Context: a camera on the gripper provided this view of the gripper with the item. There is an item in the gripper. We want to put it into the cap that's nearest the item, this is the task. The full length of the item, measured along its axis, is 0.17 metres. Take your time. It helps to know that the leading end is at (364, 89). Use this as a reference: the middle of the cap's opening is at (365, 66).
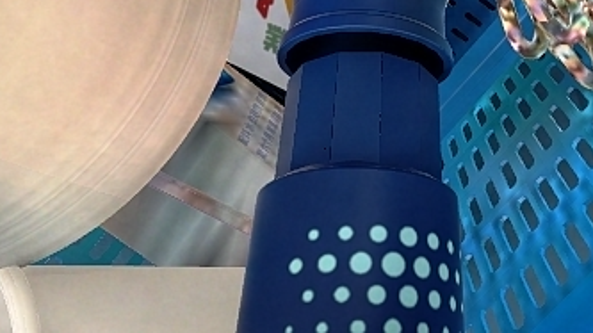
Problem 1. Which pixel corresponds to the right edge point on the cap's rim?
(444, 71)
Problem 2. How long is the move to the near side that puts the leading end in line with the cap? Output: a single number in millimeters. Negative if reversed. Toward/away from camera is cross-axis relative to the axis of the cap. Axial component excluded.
5.2
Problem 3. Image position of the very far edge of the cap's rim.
(364, 94)
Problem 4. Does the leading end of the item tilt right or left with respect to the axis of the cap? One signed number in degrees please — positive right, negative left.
-1
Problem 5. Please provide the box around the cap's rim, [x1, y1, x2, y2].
[285, 31, 444, 94]
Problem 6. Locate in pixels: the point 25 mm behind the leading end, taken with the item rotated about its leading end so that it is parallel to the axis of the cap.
(358, 181)
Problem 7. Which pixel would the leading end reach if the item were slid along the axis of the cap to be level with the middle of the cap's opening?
(365, 74)
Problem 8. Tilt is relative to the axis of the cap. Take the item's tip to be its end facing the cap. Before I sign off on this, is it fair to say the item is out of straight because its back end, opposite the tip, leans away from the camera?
No
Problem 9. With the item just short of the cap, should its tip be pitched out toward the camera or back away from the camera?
Out toward the camera
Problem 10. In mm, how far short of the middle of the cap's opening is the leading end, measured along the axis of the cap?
4.7 mm
